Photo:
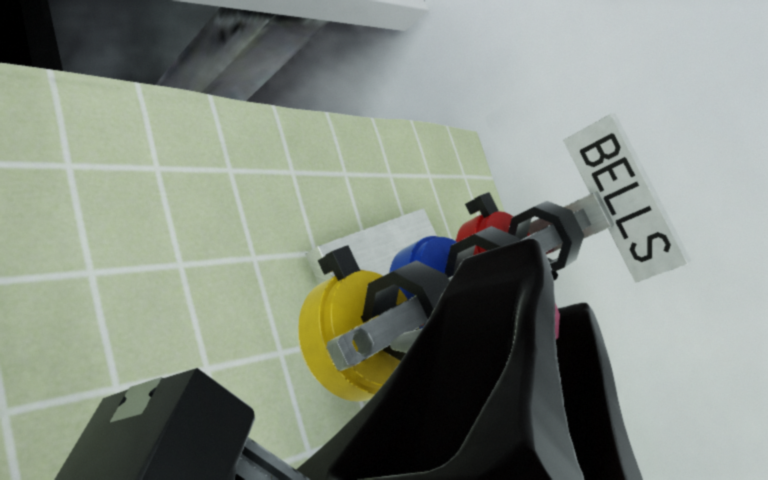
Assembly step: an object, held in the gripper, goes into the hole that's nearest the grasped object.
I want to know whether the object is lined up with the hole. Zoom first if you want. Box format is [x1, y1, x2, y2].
[320, 290, 430, 400]
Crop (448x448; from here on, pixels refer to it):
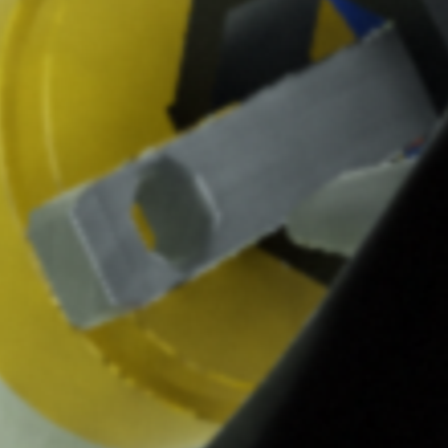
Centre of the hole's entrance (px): (174, 213)
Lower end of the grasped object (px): (294, 227)
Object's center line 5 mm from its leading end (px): (347, 215)
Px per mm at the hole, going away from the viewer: 10.4
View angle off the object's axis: 46 degrees
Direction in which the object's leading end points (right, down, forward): [-0.70, 0.27, 0.67]
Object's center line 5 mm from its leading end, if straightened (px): (344, 207)
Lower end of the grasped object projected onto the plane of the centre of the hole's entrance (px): (205, 261)
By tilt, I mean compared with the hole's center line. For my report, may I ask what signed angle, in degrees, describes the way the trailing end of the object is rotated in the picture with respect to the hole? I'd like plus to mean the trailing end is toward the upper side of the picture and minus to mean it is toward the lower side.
-6°
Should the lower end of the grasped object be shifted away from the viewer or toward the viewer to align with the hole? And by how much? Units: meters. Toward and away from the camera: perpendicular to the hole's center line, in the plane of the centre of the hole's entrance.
Toward, 0.001 m
